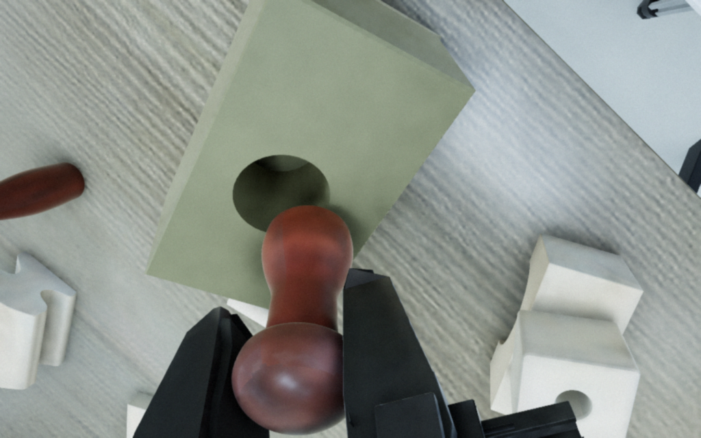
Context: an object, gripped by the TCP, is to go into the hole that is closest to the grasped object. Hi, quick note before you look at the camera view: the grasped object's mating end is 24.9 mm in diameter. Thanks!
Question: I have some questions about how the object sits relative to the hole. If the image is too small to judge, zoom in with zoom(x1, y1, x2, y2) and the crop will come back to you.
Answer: zoom(50, 18, 470, 438)
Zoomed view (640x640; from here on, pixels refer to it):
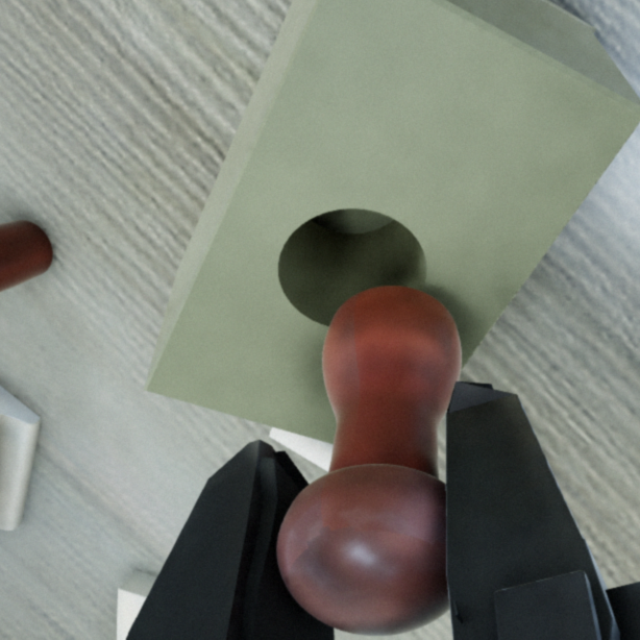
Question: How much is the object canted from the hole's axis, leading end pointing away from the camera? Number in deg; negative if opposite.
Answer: 0
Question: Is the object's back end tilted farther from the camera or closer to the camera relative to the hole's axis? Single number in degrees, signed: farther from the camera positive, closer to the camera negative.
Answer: 0
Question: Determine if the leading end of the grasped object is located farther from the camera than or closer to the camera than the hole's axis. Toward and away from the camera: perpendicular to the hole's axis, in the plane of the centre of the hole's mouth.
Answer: Farther
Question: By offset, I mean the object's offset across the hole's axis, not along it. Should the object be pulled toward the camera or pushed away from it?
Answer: pulled
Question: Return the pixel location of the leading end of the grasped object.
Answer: (394, 335)
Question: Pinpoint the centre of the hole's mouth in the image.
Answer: (353, 272)
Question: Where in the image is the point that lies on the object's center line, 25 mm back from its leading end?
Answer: (387, 433)
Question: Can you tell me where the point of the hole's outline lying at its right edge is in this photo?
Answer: (426, 269)
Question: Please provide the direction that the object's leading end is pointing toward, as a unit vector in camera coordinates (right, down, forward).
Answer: [-0.02, -0.61, 0.79]
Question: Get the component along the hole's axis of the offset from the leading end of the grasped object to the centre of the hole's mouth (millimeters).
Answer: 2.3
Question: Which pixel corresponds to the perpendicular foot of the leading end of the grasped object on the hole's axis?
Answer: (353, 280)
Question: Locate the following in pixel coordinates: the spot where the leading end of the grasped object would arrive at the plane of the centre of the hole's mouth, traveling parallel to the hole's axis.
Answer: (393, 327)
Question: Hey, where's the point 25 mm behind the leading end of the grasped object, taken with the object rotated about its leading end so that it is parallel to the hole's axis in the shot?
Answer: (401, 433)
